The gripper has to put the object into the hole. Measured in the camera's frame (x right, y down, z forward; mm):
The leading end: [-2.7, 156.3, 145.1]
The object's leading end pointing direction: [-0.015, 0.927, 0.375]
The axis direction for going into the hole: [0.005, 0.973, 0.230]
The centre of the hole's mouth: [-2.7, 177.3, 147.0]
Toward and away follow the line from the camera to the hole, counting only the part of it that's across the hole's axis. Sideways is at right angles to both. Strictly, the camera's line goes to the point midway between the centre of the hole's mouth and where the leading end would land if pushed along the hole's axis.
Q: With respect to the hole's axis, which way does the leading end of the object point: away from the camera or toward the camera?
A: Away
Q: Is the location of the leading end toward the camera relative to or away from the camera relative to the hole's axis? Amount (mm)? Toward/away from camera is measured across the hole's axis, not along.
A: Away, 2.9 mm
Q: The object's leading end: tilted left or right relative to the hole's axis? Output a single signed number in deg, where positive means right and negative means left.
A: -1
